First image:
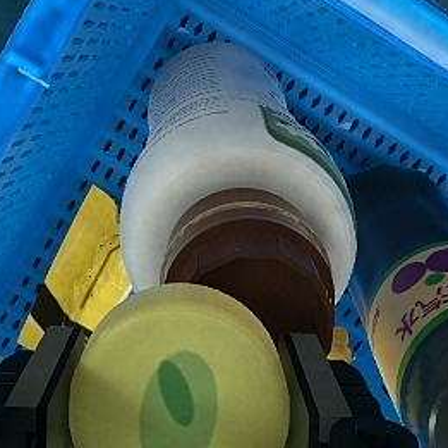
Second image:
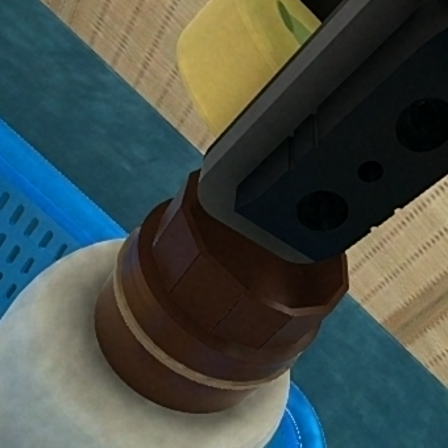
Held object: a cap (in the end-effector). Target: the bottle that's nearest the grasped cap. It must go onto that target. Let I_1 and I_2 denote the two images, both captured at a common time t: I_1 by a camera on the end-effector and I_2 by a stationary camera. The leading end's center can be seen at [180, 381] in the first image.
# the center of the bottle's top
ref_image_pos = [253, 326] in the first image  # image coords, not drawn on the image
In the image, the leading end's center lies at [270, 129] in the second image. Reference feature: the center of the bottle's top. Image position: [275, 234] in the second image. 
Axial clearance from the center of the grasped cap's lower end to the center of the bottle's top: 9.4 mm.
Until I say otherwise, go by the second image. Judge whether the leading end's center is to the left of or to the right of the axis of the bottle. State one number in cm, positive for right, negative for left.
-1.18
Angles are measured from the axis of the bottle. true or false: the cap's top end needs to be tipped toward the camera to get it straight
true
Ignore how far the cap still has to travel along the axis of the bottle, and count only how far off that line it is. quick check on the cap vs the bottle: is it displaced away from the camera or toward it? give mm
away from the camera, 11.3 mm
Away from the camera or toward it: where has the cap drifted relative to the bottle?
Away from it
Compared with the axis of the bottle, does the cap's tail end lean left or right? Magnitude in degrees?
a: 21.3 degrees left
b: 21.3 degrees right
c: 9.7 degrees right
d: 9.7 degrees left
c
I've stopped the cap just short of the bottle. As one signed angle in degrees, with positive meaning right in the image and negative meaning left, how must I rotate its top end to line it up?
-9.7°
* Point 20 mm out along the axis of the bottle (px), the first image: [262, 381]
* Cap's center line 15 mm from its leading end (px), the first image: [178, 413]
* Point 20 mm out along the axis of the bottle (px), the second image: [344, 156]
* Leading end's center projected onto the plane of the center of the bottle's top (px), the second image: [244, 165]
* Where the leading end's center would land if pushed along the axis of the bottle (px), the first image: [181, 356]
